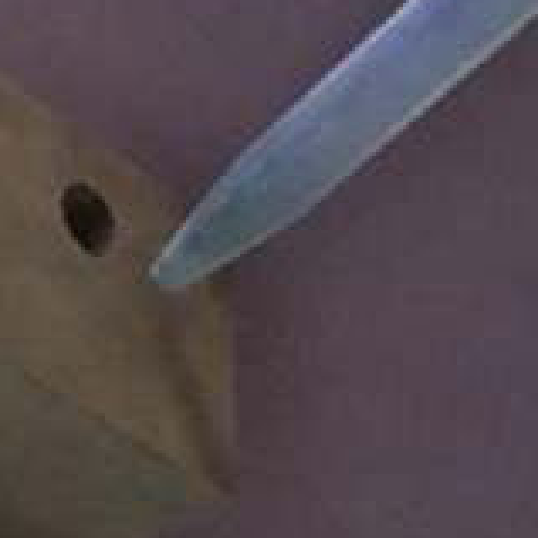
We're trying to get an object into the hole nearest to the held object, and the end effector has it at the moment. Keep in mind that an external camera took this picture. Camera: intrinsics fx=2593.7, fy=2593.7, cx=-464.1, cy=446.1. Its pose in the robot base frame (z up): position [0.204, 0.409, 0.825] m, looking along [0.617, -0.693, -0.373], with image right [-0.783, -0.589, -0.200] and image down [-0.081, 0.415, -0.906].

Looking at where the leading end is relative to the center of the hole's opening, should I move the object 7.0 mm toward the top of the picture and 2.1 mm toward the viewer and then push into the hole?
No. Tilt the object's back end 12.6 degrees toward the bottom of the picture and 13.7 degrees away from the viewer, pivoting on its leading end. Then make that move, and push it straight in.

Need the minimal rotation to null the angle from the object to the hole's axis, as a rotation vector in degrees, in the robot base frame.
[5, -14, 10]

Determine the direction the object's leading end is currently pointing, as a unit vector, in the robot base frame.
[0.74, -0.20, -0.64]

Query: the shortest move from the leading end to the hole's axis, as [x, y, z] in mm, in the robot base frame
[3.2, 1.1, 6.4]
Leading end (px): [167, 276]
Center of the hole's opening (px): [89, 220]
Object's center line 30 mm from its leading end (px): [392, 72]
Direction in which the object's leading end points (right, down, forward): [-0.34, 0.44, 0.83]
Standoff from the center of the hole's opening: 2.9 mm
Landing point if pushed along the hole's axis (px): [139, 289]
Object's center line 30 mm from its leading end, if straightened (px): [490, 124]
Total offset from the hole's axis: 7.3 mm
